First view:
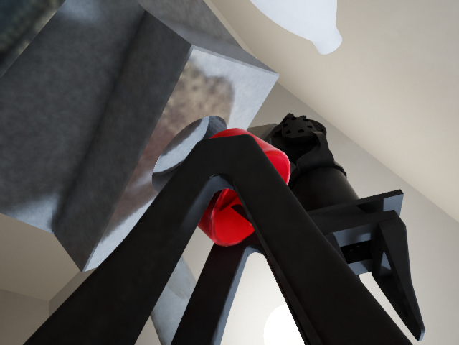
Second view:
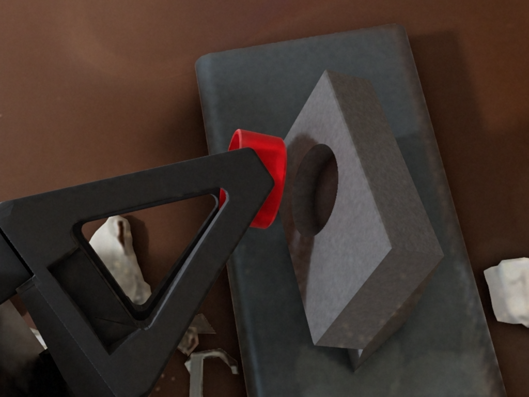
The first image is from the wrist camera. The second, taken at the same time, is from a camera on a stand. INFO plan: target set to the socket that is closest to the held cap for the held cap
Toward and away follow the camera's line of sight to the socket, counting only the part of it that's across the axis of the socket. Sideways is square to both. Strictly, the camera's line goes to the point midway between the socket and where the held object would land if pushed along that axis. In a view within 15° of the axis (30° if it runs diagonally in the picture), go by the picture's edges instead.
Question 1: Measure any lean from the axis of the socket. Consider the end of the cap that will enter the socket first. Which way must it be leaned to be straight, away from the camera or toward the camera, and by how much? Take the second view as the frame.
Away from the camera, 13°

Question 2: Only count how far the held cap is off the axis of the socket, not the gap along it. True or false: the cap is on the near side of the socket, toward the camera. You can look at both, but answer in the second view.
False
